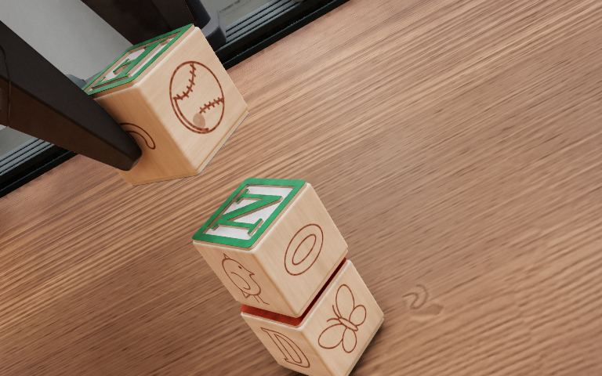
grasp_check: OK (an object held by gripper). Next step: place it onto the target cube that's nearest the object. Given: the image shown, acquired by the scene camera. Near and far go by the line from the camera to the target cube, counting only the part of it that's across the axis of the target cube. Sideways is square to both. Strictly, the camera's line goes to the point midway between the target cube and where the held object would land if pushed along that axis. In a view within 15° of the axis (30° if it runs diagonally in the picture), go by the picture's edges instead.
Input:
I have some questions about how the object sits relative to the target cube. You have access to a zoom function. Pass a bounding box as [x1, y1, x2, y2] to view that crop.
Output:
[60, 0, 340, 280]
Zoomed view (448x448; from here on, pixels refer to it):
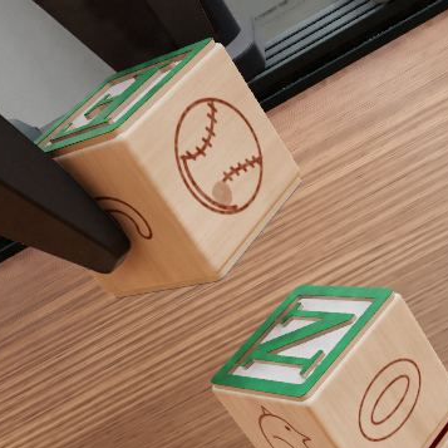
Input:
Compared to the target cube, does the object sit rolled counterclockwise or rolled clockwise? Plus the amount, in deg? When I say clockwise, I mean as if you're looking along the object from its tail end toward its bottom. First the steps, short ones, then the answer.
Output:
Across its bottom, its midline runs from (163, 291) to (249, 191)
Matched to the target cube, that would run from (154, 292) to (259, 190)
So it's rolled about 11° counterclockwise
Answer: Counterclockwise, 11°
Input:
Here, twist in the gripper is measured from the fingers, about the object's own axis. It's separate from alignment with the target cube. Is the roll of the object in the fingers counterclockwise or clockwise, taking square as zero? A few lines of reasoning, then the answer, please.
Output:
Across its bottom, its midline runs from (163, 291) to (249, 191)
Square in the fingers, that would run from (153, 292) to (259, 190)
So it's rolled about 12° counterclockwise
Answer: Counterclockwise
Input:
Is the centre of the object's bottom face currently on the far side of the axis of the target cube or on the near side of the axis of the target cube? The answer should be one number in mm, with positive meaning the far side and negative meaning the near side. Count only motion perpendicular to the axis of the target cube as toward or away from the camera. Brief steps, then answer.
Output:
Bottom at (208, 239), target cube at (299, 336)
Gap along the axis ≈ 24.9 mm
Pushed straight on, it lands at (279, 340)
Its miss has a component of 8.0 px to the far side
Scale that way ≈ 2.4 px/mm
Offset = 8.0 / 2.4 = 3.3 mm
Answer: 3.3
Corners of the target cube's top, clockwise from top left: (297, 284), (395, 287), (302, 398), (207, 383)
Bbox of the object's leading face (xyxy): [111, 178, 305, 300]
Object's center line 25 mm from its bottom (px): (127, 123)
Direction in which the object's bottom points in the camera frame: [0.47, 0.75, 0.46]
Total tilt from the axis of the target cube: 1°
